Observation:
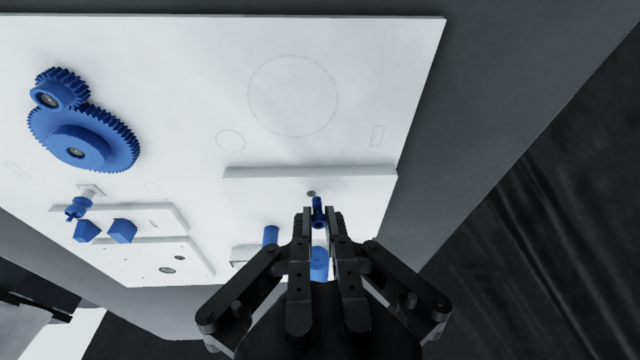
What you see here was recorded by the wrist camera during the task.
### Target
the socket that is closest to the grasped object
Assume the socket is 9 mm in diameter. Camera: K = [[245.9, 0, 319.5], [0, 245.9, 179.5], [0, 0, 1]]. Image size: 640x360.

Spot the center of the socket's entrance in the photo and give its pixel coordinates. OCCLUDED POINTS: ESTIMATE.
(311, 193)
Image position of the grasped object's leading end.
(316, 198)
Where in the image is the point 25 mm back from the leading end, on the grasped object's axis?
(318, 221)
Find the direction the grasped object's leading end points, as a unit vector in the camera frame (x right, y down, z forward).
[-0.08, -0.69, 0.72]
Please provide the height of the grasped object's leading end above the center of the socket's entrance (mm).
7.5 mm
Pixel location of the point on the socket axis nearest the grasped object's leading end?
(311, 200)
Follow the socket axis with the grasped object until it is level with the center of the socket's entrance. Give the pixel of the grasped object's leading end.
(316, 192)
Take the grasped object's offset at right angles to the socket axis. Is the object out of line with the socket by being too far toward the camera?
Yes
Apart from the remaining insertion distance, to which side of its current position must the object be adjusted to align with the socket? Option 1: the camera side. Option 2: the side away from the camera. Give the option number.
2
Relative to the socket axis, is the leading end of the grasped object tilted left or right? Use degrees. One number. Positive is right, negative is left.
-2
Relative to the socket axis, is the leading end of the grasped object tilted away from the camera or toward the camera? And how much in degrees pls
away, 3°
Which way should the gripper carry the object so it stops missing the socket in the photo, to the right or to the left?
It should carry it to the left.
